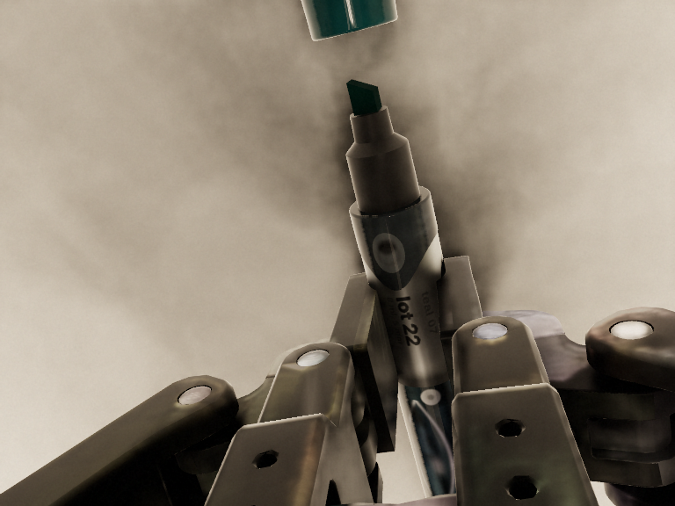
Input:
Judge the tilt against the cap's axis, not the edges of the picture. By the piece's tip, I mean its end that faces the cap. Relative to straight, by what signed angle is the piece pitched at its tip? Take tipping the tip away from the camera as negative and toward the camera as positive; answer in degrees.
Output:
+3°
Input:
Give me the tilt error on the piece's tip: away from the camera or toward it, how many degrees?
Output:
Toward the camera, 3°
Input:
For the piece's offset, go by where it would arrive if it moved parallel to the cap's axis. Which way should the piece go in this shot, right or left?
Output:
It should go right.
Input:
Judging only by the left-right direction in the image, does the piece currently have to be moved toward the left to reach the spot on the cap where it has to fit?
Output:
No
